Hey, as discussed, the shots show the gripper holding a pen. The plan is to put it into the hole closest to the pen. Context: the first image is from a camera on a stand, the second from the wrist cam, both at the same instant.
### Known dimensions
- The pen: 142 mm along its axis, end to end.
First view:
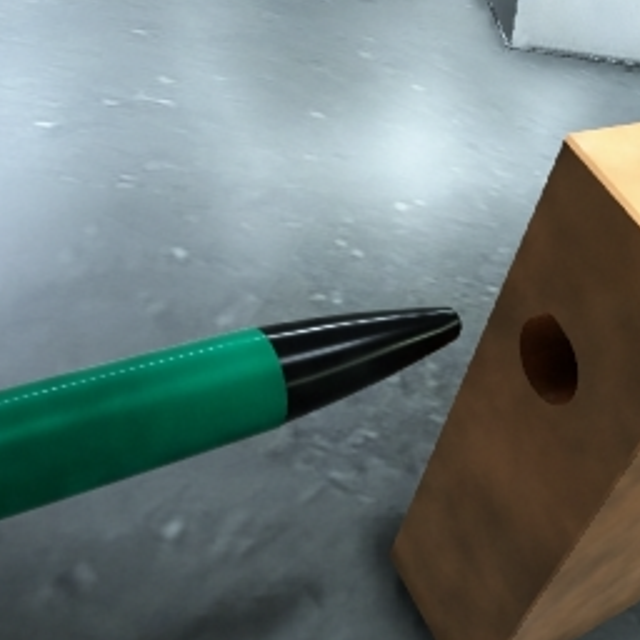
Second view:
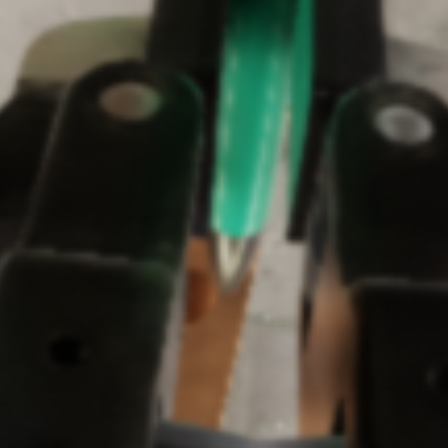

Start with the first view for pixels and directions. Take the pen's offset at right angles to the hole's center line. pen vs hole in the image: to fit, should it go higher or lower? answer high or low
low
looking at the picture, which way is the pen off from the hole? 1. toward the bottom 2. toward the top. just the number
2
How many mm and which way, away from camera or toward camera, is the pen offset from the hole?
1.6 mm away from the camera.
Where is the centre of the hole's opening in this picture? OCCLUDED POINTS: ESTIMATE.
[547, 358]
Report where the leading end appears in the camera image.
[453, 322]
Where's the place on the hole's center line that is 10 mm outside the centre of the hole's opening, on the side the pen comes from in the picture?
[476, 382]
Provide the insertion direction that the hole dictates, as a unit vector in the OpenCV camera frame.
[0.77, -0.20, 0.61]
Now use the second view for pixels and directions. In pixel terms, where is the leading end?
[226, 285]
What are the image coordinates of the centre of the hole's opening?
[183, 295]
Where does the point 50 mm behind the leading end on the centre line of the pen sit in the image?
[252, 88]
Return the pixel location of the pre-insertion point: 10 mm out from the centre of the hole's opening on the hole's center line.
[188, 263]
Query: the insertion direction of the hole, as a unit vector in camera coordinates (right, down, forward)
[-0.11, 0.73, 0.68]
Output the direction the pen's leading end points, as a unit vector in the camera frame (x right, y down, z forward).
[-0.08, 0.71, 0.70]
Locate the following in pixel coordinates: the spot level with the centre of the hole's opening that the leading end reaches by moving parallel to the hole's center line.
[220, 315]
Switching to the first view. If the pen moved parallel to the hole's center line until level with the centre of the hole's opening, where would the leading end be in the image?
[522, 302]
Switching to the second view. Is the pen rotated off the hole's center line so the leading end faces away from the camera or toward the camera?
away
